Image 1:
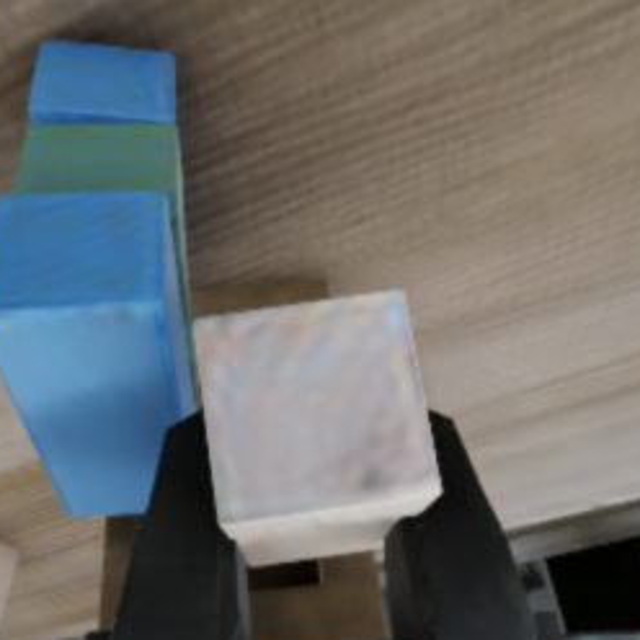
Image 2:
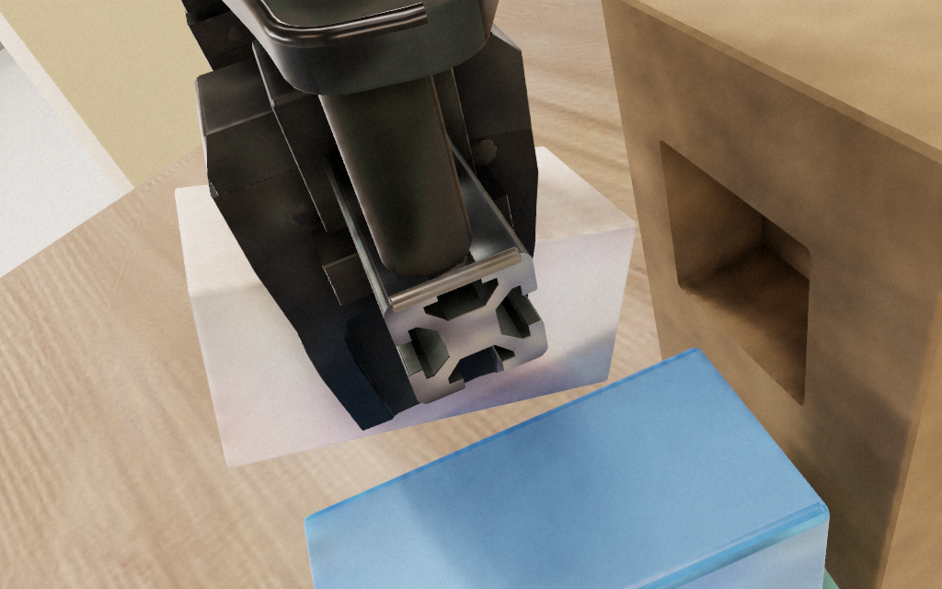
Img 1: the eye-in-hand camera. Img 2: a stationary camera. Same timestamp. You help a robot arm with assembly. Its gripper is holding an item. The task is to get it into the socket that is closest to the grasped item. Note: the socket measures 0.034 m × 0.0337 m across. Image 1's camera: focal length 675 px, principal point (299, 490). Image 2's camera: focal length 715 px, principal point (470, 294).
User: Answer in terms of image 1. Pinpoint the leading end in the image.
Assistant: (306, 491)

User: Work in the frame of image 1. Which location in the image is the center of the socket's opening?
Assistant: (247, 528)

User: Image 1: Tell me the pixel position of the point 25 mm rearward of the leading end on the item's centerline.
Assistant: (304, 466)

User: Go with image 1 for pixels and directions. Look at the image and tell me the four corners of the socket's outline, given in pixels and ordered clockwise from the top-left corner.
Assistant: (178, 478), (308, 465), (323, 584), (177, 599)

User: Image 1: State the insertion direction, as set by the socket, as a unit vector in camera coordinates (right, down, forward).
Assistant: [0.04, 0.53, 0.85]

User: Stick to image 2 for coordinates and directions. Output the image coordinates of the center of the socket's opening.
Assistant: (730, 271)

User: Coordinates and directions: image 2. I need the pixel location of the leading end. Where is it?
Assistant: (575, 260)

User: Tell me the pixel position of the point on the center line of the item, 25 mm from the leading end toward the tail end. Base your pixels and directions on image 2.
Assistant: (434, 287)

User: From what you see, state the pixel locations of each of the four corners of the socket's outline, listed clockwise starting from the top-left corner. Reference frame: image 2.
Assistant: (659, 138), (810, 249), (803, 409), (678, 286)

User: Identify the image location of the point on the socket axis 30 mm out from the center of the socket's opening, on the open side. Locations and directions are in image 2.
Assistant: (562, 358)

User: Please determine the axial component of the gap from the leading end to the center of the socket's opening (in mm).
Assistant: 19

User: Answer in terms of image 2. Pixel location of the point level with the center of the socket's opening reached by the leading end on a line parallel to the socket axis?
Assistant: (674, 210)

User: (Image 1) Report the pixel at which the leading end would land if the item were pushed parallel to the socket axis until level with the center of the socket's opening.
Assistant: (308, 533)

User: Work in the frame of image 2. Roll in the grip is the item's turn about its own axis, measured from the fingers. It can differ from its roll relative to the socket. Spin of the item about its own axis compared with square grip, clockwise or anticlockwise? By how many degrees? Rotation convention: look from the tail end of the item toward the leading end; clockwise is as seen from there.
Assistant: 6.1 degrees anticlockwise

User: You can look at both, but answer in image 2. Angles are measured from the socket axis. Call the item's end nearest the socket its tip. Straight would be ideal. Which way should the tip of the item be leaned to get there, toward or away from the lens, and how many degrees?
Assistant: Toward the lens, 16.2°

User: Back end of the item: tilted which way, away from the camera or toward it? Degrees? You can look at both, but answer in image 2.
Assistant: Toward the camera, 16.2°

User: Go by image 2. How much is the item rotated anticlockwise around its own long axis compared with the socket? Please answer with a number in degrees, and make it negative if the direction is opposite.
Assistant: 2.4

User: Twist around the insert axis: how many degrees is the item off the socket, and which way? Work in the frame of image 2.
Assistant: 2.4°, counterclockwise

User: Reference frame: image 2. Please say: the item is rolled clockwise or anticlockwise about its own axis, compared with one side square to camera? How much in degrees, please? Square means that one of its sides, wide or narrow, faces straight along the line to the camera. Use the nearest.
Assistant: 35.0 degrees clockwise

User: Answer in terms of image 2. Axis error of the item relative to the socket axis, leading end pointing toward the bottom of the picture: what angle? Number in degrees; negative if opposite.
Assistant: 13.6

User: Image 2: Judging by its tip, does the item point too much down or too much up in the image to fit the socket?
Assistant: down

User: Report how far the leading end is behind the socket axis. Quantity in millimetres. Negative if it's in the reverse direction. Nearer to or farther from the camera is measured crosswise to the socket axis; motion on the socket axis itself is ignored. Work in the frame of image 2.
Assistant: 8

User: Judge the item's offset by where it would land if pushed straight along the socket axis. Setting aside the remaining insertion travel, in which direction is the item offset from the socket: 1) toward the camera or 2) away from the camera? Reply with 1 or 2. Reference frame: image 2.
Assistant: 2
